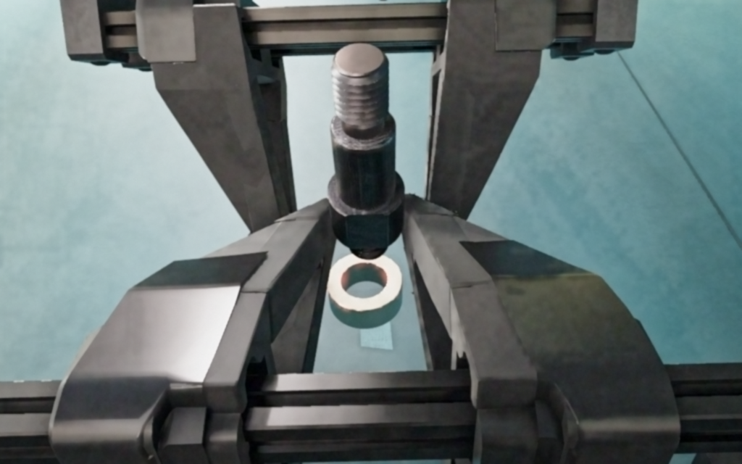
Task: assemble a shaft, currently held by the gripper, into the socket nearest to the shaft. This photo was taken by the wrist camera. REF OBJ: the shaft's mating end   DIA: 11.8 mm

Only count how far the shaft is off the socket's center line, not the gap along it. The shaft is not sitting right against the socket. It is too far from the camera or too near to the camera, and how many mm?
Too near to the camera, by 5 mm.
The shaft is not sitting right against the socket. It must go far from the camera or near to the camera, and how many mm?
Far from the camera, by 5 mm.
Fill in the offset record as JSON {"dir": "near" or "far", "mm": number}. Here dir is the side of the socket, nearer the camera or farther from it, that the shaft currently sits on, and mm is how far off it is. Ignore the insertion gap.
{"dir": "near", "mm": 5}
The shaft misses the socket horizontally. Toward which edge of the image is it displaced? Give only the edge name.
right
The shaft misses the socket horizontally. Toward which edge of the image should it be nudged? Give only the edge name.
left
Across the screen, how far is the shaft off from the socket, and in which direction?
2 mm to the right
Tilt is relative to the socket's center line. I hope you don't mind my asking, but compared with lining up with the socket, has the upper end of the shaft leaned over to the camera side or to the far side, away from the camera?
Camera side
